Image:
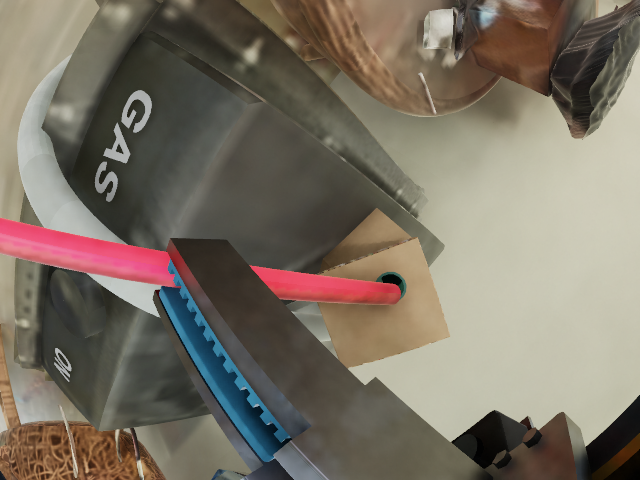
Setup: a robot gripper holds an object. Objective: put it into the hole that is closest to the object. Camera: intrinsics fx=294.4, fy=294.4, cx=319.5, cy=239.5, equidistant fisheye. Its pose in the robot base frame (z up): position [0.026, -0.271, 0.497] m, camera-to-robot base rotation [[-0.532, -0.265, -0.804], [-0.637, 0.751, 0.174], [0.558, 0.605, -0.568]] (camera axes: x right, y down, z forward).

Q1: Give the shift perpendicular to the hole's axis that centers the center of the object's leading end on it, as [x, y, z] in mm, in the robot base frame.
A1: [0.9, -1.5, -2.1]
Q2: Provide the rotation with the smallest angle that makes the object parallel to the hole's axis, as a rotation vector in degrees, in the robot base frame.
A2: [5, -32, -12]
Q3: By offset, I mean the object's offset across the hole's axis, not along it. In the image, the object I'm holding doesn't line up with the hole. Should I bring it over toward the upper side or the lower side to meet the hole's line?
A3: upper
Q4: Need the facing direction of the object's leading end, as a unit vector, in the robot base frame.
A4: [-0.96, -0.22, 0.15]
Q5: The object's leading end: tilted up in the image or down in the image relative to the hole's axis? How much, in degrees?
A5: 11 degrees down
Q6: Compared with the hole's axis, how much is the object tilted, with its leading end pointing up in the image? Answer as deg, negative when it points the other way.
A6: -11
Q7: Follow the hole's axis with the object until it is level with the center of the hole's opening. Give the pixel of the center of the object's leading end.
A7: (391, 292)
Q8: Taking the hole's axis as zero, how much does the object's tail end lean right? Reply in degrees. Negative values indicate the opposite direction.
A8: -33
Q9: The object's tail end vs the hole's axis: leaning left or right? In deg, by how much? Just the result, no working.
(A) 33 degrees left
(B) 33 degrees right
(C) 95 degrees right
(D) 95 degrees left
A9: A
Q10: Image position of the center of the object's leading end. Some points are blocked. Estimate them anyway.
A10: (391, 294)
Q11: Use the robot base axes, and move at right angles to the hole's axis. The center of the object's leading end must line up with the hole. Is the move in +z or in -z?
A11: -z
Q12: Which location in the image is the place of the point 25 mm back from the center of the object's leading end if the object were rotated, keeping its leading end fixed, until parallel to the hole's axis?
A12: (390, 306)
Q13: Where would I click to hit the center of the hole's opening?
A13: (390, 287)
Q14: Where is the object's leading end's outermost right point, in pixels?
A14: (400, 294)
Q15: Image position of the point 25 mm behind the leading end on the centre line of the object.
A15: (356, 291)
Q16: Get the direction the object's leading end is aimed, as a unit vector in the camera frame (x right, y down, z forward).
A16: [0.74, 0.18, 0.65]
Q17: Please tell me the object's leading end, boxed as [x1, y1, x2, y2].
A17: [382, 283, 400, 305]
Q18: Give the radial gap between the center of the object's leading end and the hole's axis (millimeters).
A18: 2.7
